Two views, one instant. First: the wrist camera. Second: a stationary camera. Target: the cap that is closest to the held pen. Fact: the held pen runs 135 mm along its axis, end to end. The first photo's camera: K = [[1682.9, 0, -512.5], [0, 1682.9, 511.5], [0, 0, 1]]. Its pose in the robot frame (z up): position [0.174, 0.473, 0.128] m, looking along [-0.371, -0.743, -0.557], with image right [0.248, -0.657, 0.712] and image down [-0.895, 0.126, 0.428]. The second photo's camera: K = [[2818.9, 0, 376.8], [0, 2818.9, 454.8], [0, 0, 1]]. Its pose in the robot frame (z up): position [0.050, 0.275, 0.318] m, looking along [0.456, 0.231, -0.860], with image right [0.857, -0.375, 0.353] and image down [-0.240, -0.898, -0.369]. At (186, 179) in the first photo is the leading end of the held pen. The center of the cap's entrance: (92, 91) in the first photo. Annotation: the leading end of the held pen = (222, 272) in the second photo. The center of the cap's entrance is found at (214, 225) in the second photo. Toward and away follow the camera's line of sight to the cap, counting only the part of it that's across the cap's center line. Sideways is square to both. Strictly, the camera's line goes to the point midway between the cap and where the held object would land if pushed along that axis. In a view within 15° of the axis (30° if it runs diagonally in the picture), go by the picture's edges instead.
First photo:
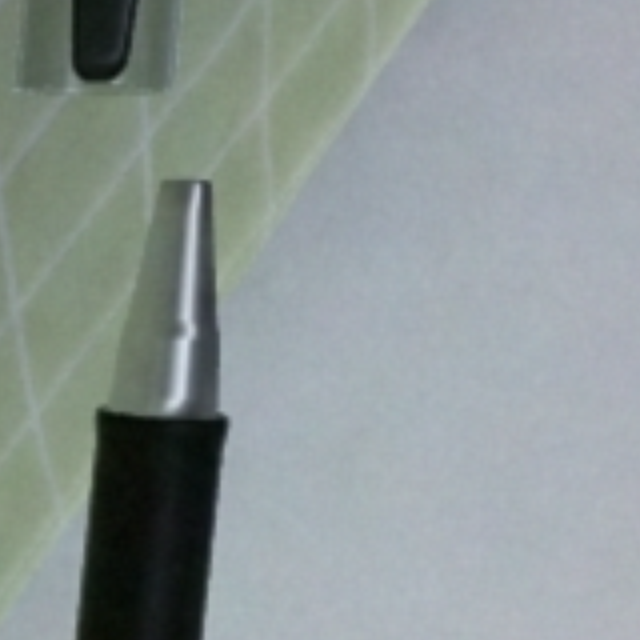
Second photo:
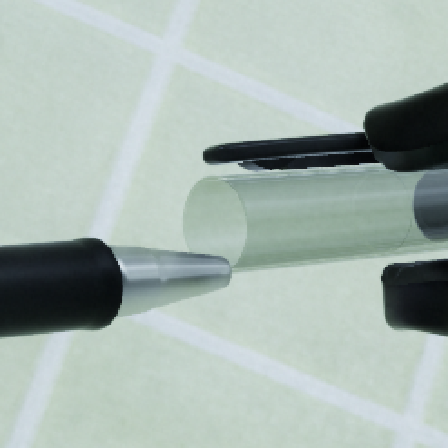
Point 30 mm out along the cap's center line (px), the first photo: (51, 551)
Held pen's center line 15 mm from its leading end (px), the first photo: (162, 406)
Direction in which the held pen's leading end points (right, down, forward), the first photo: [0.03, -0.98, -0.18]
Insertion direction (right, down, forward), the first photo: [0.02, -0.98, -0.19]
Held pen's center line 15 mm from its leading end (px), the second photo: (97, 282)
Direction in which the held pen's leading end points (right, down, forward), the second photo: [0.72, -0.11, 0.69]
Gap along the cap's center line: 5 mm
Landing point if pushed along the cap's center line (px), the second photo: (264, 268)
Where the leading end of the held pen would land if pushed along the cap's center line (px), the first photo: (194, 96)
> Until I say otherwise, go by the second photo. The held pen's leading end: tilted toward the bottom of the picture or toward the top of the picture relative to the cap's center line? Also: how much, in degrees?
1 degree down
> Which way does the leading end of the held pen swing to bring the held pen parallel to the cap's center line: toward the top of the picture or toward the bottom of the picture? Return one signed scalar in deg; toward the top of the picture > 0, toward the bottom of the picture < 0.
1
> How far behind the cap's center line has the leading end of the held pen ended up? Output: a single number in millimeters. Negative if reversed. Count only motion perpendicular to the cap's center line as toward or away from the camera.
-7
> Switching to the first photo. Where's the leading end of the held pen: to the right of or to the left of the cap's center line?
Right
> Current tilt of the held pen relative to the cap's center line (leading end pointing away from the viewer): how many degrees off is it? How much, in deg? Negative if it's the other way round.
1
